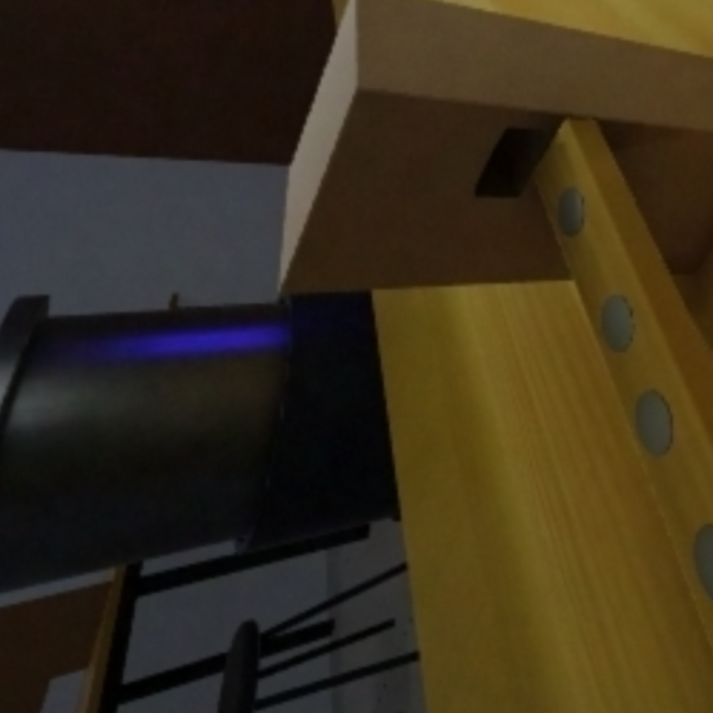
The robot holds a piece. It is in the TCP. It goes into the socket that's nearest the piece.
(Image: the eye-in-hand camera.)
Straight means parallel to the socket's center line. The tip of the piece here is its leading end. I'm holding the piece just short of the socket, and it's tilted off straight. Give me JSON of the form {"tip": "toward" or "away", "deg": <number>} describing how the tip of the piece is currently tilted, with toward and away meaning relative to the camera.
{"tip": "toward", "deg": 8}

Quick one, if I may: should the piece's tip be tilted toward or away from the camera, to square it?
Away

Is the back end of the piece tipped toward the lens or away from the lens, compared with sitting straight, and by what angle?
Away from the lens, 8°

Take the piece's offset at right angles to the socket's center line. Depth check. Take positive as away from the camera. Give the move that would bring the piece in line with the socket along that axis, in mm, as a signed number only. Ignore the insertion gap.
+3.7

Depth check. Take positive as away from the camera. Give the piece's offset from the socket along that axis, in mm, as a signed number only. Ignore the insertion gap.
-3.7

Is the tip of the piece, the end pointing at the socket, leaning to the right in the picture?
No

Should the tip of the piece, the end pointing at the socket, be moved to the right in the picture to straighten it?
Yes

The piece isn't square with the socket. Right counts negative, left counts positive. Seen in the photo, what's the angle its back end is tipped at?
-4°

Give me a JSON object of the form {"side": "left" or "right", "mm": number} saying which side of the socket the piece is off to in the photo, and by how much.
{"side": "right", "mm": 11.4}

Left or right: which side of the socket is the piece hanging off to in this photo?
right
